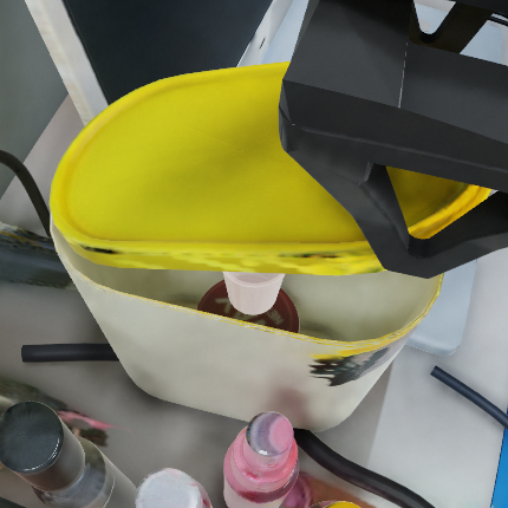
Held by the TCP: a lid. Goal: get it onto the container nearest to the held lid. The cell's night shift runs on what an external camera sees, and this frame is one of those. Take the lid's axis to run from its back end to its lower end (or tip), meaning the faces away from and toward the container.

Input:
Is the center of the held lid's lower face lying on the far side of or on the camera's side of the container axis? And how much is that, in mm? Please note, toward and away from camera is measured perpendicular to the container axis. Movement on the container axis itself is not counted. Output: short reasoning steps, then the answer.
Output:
Lower end at (253, 165), container at (244, 226)
Gap along the axis ≈ 32.4 mm
Pushed straight on, it lands at (251, 218)
Its miss has a component of 8.1 px away from the camera
Scale that way ≈ 2.12 px/mm
Offset = 8.1 / 2.12 = 3.8 mm
Answer: Far side, 3.8 mm
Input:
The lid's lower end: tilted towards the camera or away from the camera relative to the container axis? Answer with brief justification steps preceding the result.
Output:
Lower end at (253, 165)
10 mm back along its center line: (243, 146)
If it were straight, that would be at (253, 146)
The difference has a component of 1.4 px away from the camera
At about 2.23 px/mm, that's 1.4 / 2.23 = 0.6 mm
Its back end leans asin(0.6 / 10) = 3° that way, so its lower end points towards the camera
Answer: Towards
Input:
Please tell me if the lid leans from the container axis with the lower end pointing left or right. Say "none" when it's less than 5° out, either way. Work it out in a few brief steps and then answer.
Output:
Lower end at (253, 165)
10 mm back along its center line: (243, 146)
If it were straight, that would be at (253, 146)
The difference has a component of 10.2 px left
At about 2.97 px/mm, that's 10.2 / 2.97 = 3.4 mm
Its back end leans asin(3.4 / 10) = 20° that way, so its lower end points right
Answer: Right
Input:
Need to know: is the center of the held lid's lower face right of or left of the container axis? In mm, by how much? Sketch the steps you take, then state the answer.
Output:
Lower end at (253, 165), container at (244, 226)
Gap along the axis ≈ 32.4 mm
Pushed straight on, it lands at (251, 218)
Its miss has a component of 6.5 px right
Scale that way ≈ 2.56 px/mm
Offset = 6.5 / 2.56 = 2.5 mm
Answer: Right, 2.5 mm
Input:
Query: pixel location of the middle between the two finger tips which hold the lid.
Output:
(415, 157)
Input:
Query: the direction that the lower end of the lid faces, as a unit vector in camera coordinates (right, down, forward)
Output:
[0.39, 0.53, 0.75]
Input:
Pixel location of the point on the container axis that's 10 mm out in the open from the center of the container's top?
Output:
(245, 211)
